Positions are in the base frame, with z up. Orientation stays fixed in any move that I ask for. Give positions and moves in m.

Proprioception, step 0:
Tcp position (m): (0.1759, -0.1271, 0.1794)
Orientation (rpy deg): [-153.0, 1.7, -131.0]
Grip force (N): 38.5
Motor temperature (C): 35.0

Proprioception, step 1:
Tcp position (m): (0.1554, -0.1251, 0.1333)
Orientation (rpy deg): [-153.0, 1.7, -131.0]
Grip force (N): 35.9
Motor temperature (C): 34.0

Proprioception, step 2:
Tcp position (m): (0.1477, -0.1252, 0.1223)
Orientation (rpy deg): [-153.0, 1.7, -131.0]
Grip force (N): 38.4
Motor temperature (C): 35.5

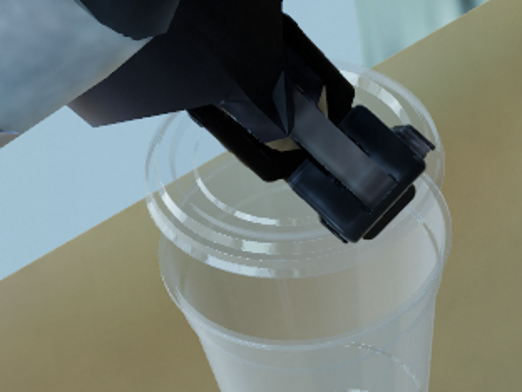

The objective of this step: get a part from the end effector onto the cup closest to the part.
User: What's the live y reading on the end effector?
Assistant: -0.1252 m
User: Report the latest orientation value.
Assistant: [-153.0, 1.7, -131.0]
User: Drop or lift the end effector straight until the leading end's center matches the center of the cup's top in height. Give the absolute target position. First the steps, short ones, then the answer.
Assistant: Now at (0.1477, -0.1252, 0.1223)
Move by (0.0000, 0.0000, -0.0051)
x: 0.1477 + 0.0000 = 0.1477
y: -0.1252 + 0.0000 = -0.1252
z: 0.1223 - 0.0051 = 0.1172
Answer: (0.1477, -0.1252, 0.1172)
